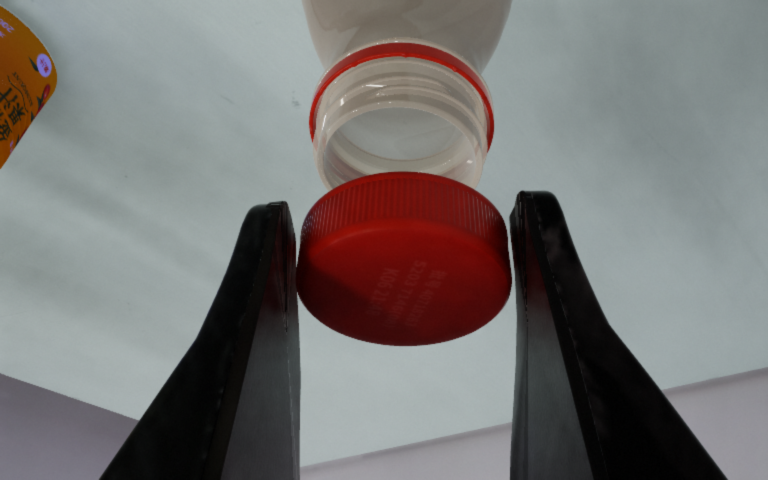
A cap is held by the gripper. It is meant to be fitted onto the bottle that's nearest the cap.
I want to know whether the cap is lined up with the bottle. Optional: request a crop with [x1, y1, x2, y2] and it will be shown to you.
[280, 30, 630, 380]
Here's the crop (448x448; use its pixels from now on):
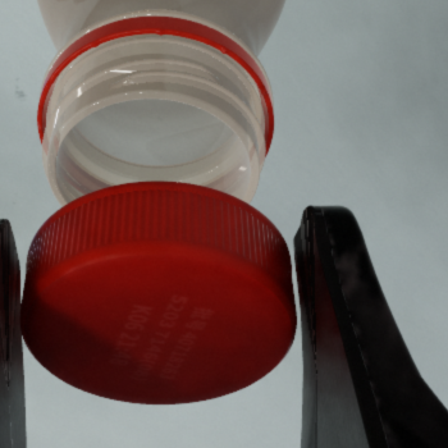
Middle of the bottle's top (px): [152, 178]
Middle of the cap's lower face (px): [157, 276]
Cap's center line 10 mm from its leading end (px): [157, 330]
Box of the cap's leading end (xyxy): [27, 180, 290, 347]
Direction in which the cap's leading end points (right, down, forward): [0.03, -0.77, 0.64]
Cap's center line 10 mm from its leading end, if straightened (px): [155, 331]
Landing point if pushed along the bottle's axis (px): [160, 203]
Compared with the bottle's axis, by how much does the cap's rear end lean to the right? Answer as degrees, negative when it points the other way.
1
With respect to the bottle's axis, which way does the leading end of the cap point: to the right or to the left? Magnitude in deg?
1° left
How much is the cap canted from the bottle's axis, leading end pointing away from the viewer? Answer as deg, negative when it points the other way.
1
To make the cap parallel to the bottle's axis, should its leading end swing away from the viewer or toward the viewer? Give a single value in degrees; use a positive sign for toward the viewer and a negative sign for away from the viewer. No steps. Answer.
1
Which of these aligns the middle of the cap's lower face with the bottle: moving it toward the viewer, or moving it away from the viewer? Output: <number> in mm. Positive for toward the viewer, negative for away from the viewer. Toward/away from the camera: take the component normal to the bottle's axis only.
5.6
